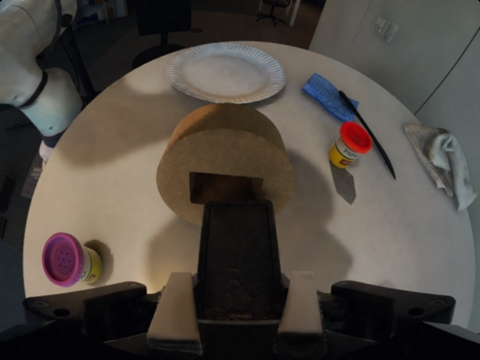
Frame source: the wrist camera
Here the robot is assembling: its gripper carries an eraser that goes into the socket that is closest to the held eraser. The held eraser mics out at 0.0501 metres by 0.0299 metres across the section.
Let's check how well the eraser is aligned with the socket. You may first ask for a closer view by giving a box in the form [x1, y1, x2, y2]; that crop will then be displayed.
[120, 120, 340, 340]
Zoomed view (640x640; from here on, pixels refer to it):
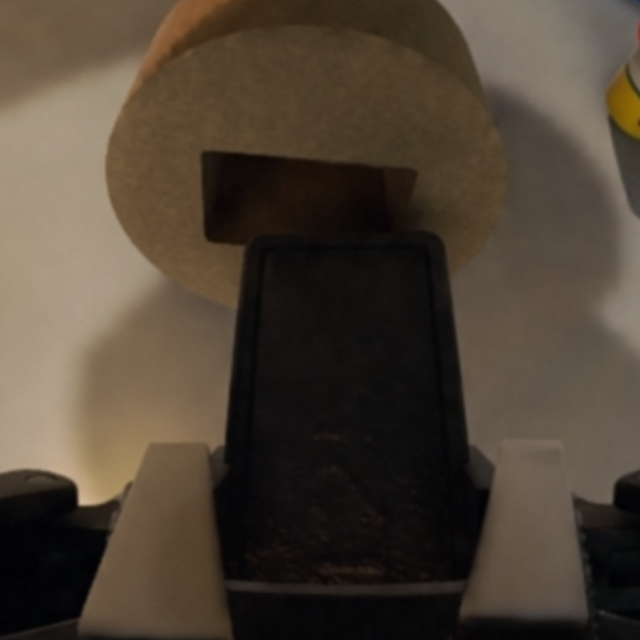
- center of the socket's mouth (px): (304, 208)
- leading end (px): (344, 262)
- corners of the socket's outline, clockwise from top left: (200, 149), (419, 169), (393, 257), (204, 242)
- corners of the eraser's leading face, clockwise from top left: (251, 229), (437, 227), (425, 289), (264, 290)
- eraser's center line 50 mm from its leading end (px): (346, 442)
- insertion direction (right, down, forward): [-0.02, -0.68, 0.74]
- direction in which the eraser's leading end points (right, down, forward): [-0.01, -0.74, 0.67]
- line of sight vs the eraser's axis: 56 degrees
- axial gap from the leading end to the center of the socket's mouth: 10.7 mm
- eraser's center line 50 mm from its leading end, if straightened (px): (348, 435)
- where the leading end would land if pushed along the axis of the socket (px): (344, 232)
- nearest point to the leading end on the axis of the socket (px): (303, 238)
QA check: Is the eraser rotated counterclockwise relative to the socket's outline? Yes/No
Yes
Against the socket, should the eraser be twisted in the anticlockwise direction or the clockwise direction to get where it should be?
clockwise
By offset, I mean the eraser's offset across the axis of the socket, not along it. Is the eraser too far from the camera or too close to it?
Too far from the camera, by 9.6 mm.
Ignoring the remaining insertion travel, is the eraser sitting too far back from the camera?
Yes.
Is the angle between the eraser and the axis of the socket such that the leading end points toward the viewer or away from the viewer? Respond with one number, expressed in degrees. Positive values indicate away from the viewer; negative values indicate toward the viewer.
-5
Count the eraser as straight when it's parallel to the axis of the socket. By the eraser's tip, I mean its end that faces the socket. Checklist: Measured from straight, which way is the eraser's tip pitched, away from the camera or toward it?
The tip is pitched 5° toward the camera.
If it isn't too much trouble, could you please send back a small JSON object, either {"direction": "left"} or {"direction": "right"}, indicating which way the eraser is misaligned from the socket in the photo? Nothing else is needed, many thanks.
{"direction": "right"}
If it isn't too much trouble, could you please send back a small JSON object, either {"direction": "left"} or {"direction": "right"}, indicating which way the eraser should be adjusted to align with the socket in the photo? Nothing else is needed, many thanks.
{"direction": "left"}
